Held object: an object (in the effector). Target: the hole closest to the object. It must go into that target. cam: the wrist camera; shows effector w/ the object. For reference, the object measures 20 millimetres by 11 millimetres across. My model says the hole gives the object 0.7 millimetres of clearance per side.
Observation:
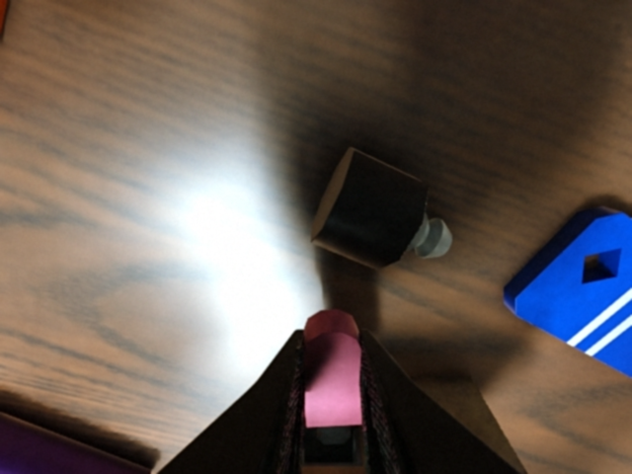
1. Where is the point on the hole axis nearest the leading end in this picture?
(328, 443)

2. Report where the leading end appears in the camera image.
(333, 438)

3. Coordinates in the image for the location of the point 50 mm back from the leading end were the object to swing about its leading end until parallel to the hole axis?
(333, 341)

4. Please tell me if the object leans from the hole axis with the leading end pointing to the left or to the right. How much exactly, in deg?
right, 0.6 degrees

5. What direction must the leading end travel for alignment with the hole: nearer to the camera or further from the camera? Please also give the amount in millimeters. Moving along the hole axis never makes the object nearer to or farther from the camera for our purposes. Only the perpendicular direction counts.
nearer, 1.9 mm

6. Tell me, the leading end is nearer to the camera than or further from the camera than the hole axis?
further

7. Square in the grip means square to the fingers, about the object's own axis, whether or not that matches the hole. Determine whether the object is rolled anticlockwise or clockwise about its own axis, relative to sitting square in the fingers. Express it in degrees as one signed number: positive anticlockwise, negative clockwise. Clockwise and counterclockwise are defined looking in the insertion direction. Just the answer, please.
3.3

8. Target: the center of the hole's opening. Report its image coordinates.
(328, 444)

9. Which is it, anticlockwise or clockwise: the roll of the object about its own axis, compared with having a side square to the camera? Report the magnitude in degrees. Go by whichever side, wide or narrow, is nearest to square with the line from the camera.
anticlockwise, 3.2 degrees

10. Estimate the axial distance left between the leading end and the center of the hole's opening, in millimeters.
1.0 mm

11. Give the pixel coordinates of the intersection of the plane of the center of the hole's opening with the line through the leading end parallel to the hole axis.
(333, 439)

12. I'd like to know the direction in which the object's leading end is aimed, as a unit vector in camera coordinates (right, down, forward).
[0.04, 0.92, 0.40]

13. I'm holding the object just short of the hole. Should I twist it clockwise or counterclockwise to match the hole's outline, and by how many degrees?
Clockwise, 2.1 degrees.

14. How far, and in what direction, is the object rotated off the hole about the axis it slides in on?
2.1 degrees counterclockwise
